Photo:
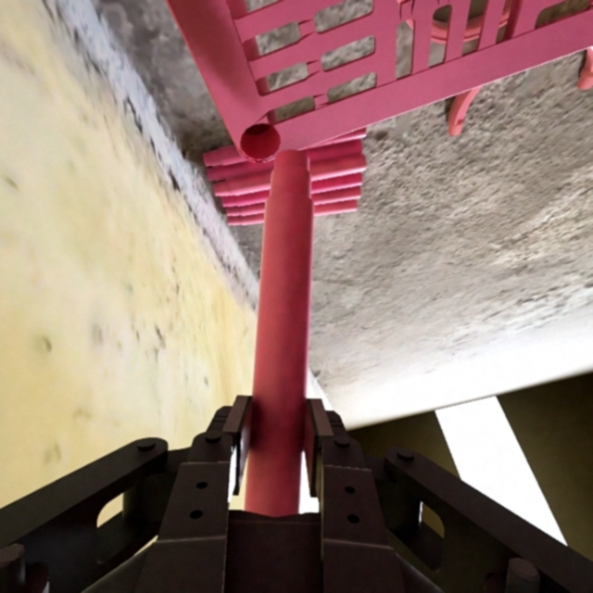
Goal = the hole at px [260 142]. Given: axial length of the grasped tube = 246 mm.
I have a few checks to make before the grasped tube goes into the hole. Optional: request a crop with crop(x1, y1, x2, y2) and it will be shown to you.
crop(210, 80, 410, 280)
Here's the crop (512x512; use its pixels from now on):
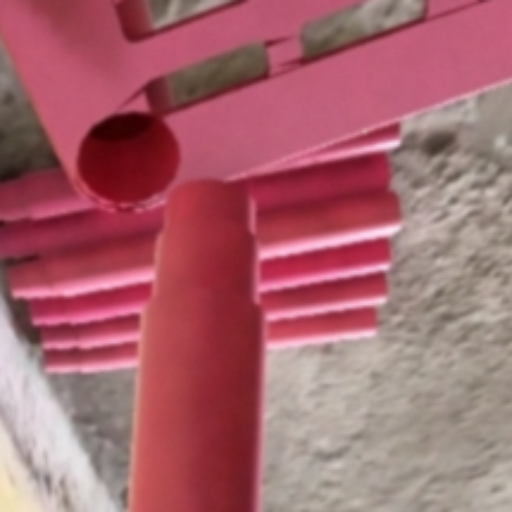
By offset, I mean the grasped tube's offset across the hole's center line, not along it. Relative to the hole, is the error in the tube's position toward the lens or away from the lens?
Away from the lens
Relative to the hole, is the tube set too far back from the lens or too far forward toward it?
Too far back from the lens, 4.6 mm.
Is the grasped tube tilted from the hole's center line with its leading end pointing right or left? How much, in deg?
right, 16.1°
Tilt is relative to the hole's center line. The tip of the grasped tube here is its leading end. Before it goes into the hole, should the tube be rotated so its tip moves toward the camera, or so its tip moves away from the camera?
It should be rotated so its tip moves away from the camera.
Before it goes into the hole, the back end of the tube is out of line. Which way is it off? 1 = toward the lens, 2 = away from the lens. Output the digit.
2
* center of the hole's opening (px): [129, 160]
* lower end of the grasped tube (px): [210, 206]
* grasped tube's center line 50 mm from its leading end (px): [197, 441]
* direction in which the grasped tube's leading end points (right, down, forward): [0.05, -0.98, 0.20]
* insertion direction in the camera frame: [-0.19, -0.85, 0.48]
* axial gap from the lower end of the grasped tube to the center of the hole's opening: 14.3 mm
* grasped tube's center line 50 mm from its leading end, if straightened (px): [264, 395]
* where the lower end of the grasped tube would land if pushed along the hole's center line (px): [197, 161]
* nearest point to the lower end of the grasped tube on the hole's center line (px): [139, 205]
